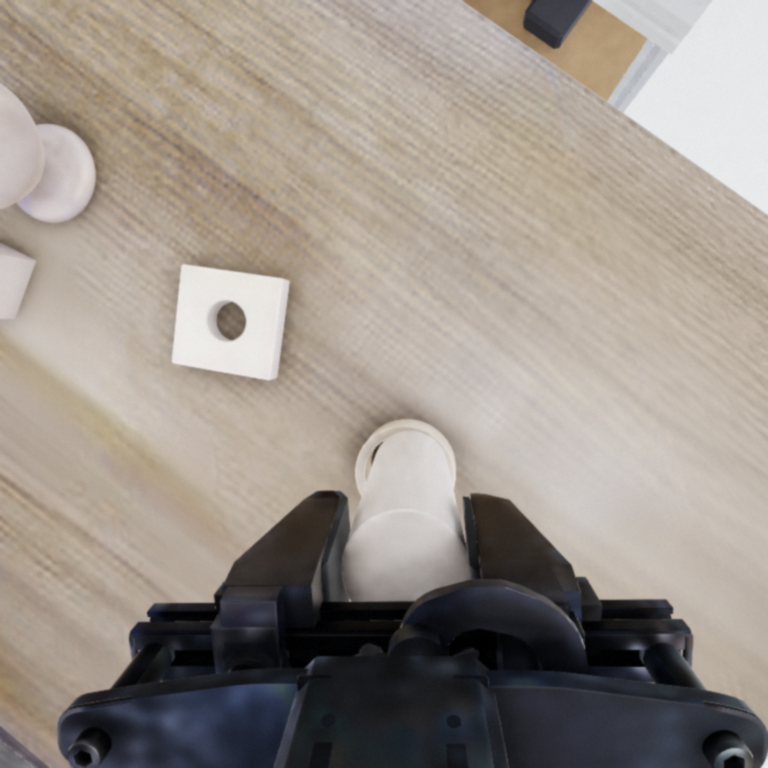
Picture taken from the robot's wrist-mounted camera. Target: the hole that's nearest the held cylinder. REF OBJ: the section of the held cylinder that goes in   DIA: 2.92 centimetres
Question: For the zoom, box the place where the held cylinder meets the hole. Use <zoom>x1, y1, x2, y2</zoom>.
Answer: <zoom>290, 360, 530, 600</zoom>
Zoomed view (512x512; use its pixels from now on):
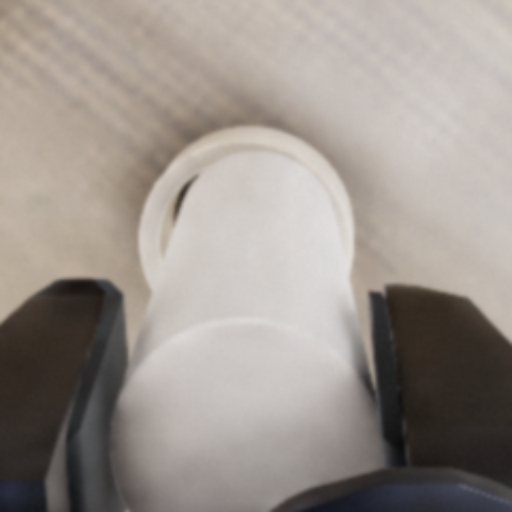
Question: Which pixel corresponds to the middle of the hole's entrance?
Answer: (243, 246)
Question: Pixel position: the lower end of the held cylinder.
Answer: (256, 227)
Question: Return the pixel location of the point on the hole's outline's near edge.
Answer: (272, 165)
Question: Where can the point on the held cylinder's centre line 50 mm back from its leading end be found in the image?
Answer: (250, 322)
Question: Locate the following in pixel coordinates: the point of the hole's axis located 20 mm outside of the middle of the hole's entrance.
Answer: (232, 278)
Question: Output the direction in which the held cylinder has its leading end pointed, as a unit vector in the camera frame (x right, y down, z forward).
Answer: [0.07, -0.11, 0.99]
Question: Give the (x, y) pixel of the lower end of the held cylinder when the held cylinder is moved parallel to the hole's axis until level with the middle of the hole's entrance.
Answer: (258, 223)
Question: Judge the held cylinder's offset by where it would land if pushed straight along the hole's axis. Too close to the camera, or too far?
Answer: Too close.
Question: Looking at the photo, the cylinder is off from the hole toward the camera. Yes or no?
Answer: Yes
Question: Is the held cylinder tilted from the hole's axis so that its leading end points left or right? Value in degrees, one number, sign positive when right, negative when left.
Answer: -4
